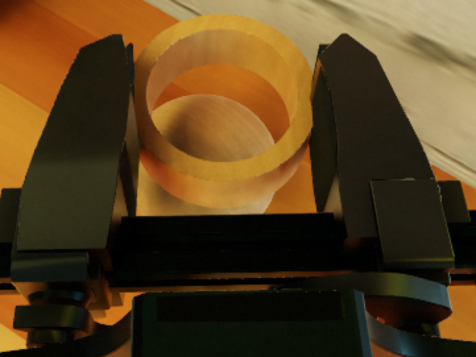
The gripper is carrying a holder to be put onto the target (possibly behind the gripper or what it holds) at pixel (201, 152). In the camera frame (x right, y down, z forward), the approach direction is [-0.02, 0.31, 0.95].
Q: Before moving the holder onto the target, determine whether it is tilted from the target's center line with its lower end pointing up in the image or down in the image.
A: down
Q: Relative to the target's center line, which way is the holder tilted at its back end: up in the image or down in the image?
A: up
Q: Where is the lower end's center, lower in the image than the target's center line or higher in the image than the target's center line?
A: higher
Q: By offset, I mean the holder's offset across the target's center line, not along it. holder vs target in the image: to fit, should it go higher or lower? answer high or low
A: low
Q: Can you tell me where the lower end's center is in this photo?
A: [220, 123]
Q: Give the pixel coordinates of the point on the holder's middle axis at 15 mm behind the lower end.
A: [221, 92]
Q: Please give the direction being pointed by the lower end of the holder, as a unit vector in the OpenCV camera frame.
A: [0.00, 0.53, 0.85]
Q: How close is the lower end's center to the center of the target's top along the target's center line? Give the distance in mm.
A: Hard to tell when looking along the axis: roughly 11 to 31 mm. A side view would help.
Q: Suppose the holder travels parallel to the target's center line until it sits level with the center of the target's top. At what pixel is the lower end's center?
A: [217, 138]
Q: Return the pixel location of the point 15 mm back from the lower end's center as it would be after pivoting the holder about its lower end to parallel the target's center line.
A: [223, 108]
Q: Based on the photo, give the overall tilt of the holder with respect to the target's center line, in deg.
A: 13 degrees
